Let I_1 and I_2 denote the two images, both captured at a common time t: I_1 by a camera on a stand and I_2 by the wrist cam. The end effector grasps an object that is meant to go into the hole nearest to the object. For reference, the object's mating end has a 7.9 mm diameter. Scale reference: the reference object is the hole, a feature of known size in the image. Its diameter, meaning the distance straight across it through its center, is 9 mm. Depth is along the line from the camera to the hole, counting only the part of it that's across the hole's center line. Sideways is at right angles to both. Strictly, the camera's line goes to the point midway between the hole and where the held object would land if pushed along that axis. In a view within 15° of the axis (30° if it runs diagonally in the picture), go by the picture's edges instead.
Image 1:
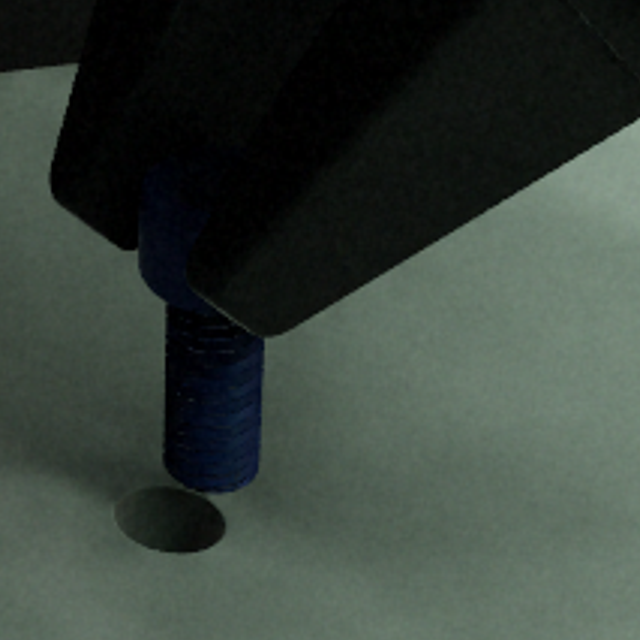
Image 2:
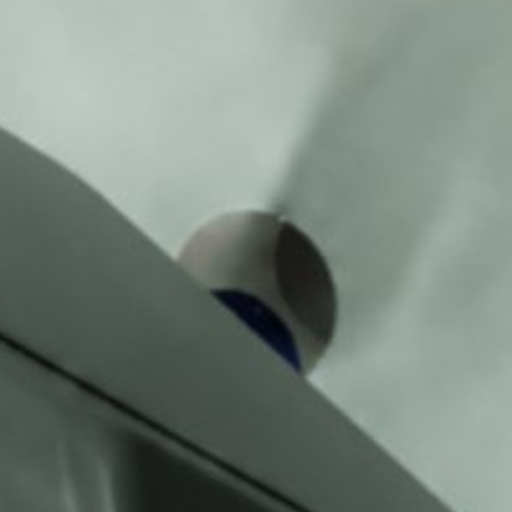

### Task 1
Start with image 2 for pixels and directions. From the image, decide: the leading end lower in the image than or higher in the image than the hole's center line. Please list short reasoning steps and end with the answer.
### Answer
Leading end at (231, 371), hole at (251, 300)
Gap along the axis ≈ 5.1 mm
Pushed straight in, it lands at (272, 355)
Its miss has a component of 58.8 px toward the bottom of the picture
Scale that way ≈ 20.23 px/mm
Offset = 58.8 / 20.23 = 2.9 mm
Answer: Lower

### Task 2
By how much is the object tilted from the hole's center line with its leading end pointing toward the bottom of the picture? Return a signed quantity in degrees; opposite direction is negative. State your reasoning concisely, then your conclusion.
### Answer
Leading end at (231, 371)
10 mm back along its center line: (121, 383)
If it were straight, that would be at (141, 408)
The difference has a component of 30.8 px toward the top of the picture
At about 23.01 px/mm, that's 30.8 / 23.01 = 1.3 mm
Its tail end leans asin(1.3 / 10) = 7° that way, so its leading end points toward the bottom of the picture
Answer: 7

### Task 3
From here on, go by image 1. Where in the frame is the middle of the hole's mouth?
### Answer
(169, 518)

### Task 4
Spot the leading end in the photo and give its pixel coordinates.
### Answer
(211, 464)

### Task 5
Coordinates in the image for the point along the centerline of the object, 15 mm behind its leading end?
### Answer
(215, 319)

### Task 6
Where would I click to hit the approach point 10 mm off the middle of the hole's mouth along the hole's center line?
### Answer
(185, 417)

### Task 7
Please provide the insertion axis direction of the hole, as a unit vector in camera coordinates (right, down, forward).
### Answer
[-0.08, 0.88, 0.47]

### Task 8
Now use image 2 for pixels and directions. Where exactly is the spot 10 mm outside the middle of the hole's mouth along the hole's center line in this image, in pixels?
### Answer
(167, 328)

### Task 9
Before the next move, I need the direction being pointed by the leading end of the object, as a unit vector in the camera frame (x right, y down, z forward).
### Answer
[0.58, 0.16, 0.80]

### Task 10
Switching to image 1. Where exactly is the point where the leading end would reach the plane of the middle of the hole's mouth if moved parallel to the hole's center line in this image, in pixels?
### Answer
(202, 515)

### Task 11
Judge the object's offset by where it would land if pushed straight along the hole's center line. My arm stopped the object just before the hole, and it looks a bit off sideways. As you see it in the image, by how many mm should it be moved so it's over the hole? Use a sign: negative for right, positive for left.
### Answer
+2.7 mm

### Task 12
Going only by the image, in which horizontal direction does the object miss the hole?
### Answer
Rightward
